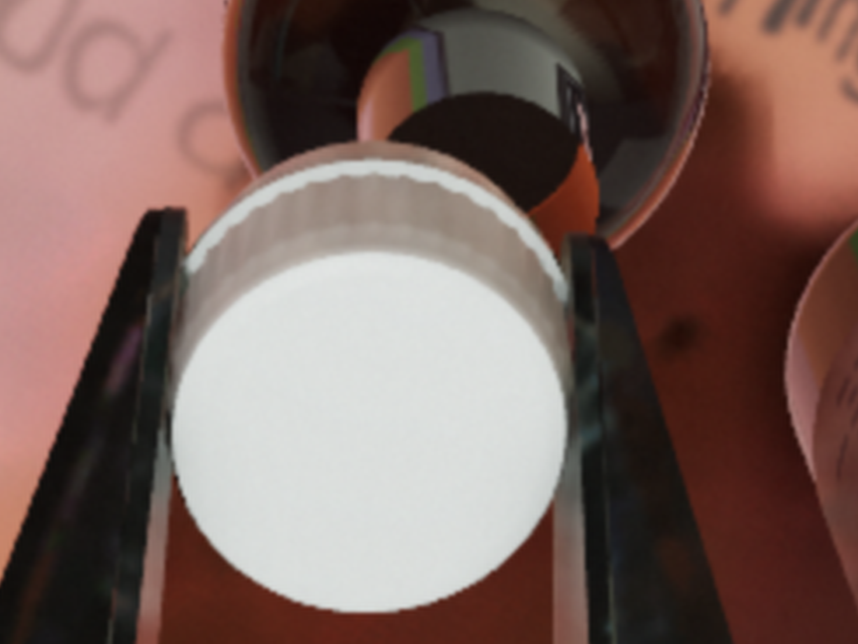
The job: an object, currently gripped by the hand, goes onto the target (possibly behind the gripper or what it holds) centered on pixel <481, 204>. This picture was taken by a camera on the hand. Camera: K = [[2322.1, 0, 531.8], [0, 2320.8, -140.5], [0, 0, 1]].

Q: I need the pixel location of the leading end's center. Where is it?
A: (371, 312)
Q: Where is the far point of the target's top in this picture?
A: (484, 315)
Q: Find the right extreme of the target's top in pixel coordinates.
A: (600, 198)
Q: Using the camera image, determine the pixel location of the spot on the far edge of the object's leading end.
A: (378, 481)
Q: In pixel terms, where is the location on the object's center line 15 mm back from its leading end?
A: (370, 435)
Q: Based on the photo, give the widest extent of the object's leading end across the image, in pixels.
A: 374 px
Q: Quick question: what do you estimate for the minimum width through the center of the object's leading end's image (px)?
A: 344 px
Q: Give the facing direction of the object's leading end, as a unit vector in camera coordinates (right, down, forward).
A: [-0.06, -0.23, 0.97]
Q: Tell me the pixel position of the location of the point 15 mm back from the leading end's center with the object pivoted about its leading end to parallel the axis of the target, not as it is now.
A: (368, 432)
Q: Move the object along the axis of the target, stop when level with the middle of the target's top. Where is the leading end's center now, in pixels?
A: (372, 252)
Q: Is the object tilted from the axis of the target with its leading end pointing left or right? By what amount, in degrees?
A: 0°
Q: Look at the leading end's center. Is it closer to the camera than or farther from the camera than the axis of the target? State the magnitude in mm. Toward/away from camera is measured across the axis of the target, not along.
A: farther, 2.8 mm
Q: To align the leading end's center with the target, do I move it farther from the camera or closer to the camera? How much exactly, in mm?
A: closer, 2.8 mm
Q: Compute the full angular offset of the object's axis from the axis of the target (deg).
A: 1°
